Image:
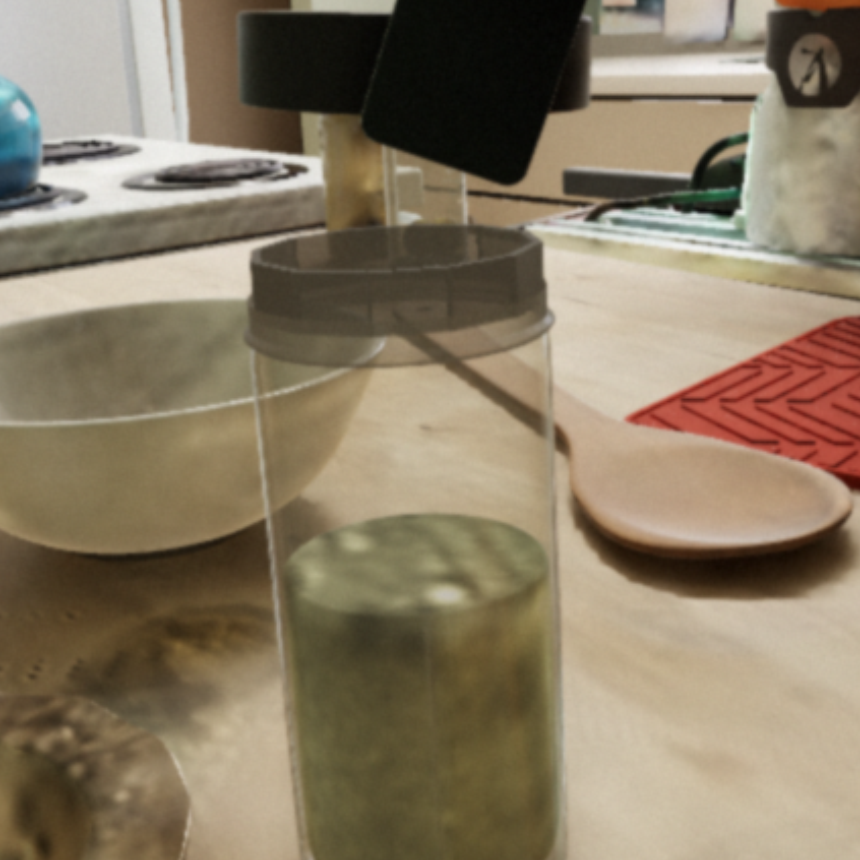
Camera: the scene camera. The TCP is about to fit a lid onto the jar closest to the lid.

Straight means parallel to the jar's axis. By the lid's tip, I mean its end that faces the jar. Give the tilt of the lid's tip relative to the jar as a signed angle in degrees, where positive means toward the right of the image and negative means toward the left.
-4.0°
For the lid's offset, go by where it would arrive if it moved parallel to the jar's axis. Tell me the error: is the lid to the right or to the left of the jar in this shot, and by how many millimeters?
To the right, 4 millimeters
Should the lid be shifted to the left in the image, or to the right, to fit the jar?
It should be shifted to the left.
